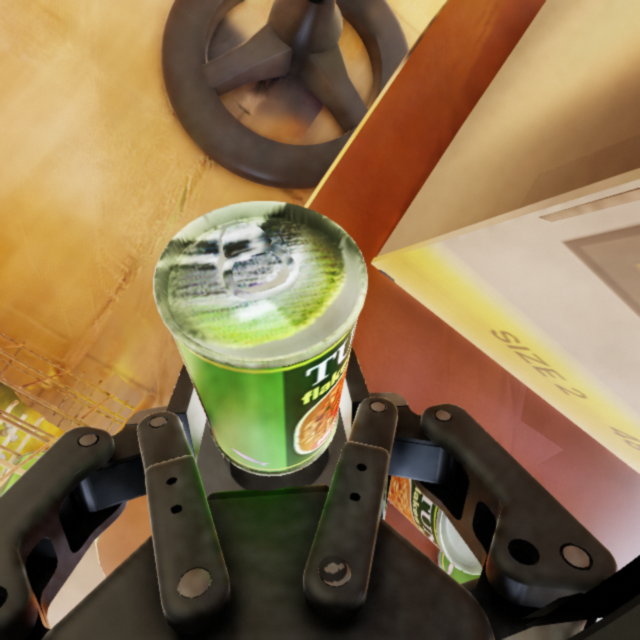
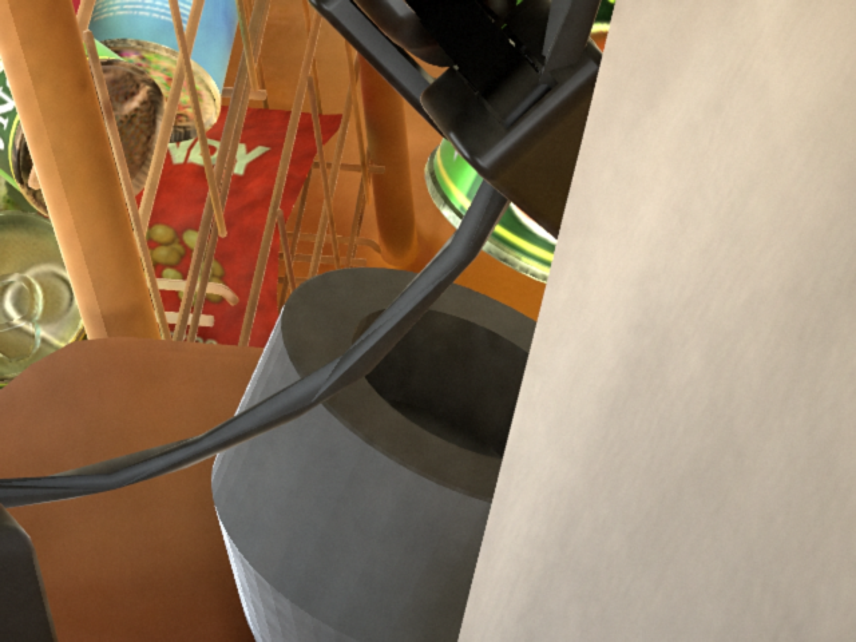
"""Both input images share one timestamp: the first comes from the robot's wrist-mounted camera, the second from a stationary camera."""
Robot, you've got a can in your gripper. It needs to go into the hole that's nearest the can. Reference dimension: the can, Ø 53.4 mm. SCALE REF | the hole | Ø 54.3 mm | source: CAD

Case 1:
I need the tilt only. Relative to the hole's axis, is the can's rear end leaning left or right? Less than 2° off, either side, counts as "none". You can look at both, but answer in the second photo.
none
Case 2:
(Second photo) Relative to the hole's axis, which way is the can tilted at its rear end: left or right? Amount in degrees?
Right, 1°
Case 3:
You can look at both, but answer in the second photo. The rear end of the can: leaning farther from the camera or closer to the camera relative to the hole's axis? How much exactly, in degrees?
Closer, 1°
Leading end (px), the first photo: x=274, y=410
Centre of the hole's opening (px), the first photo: x=277, y=441
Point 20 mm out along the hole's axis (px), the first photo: x=275, y=426
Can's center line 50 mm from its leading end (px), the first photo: x=269, y=348
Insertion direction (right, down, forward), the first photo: [-0.03, 0.57, 0.82]
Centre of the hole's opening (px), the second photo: x=466, y=381
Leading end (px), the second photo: x=540, y=220
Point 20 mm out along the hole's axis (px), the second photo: x=503, y=309
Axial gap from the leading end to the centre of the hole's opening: 43.7 mm
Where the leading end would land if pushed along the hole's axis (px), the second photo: x=458, y=383
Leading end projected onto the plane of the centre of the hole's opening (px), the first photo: x=279, y=446
